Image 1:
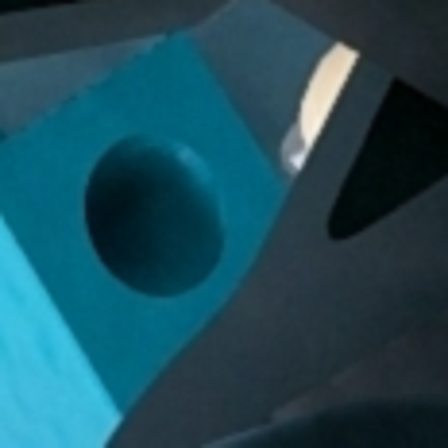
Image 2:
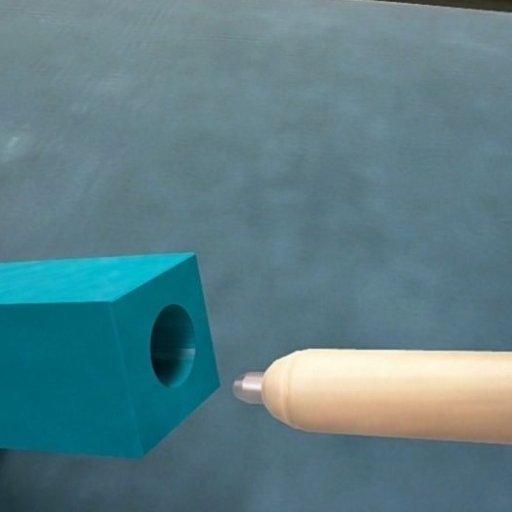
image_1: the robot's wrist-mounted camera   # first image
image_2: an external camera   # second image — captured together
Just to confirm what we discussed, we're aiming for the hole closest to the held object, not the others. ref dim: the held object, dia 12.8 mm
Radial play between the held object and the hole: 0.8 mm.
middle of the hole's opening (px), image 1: (157, 213)
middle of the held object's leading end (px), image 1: (294, 158)
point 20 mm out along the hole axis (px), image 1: (280, 138)
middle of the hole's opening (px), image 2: (173, 345)
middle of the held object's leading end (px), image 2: (236, 387)
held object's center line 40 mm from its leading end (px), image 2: (480, 396)
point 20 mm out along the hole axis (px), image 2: (277, 346)
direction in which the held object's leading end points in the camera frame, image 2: [-0.90, 0.06, 0.44]
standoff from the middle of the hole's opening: 12 mm
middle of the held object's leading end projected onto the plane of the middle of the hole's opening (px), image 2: (172, 385)
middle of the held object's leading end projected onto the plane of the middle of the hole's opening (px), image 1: (219, 202)
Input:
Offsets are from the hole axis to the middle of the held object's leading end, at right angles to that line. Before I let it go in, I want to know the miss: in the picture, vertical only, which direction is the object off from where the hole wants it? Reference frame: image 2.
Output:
Down
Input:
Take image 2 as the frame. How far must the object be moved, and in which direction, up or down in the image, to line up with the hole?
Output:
7 mm up
